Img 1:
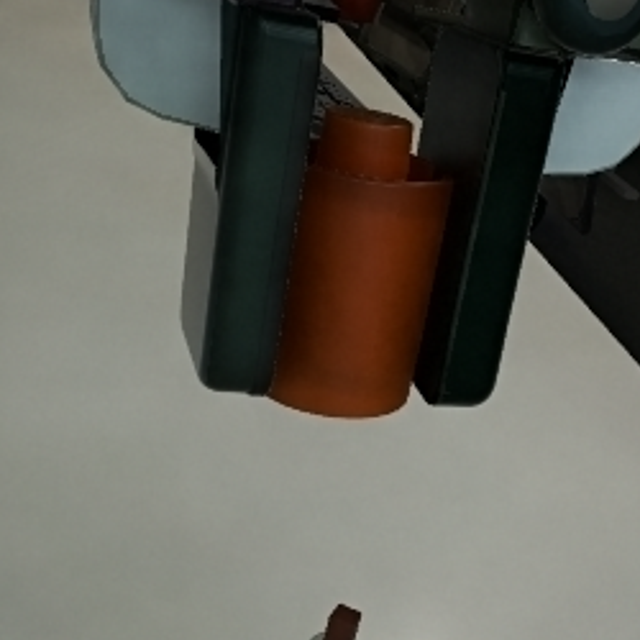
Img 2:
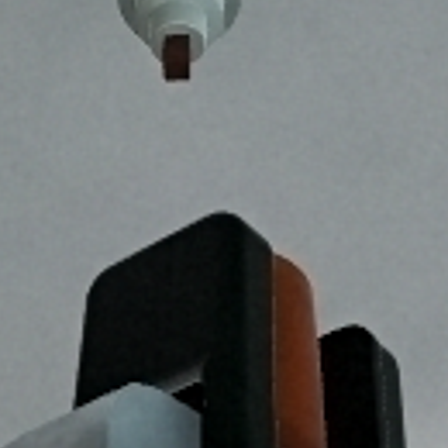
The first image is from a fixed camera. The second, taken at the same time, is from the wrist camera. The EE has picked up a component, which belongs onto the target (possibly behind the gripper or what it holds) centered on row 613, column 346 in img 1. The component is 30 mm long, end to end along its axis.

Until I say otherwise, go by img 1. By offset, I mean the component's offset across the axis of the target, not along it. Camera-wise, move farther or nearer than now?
Farther
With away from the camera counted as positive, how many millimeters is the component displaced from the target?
-4.9 mm
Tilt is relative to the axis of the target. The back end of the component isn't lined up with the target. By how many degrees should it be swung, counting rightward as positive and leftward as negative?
+5°
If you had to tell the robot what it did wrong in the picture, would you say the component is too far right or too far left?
I'd say it's too far left.
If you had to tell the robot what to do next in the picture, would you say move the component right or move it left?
I'd say move it right.
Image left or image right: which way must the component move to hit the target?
Image right
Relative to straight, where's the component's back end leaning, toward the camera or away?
It's leaning away from the camera.
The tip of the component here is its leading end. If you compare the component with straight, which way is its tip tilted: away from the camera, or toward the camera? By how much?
Toward the camera, 3 degrees
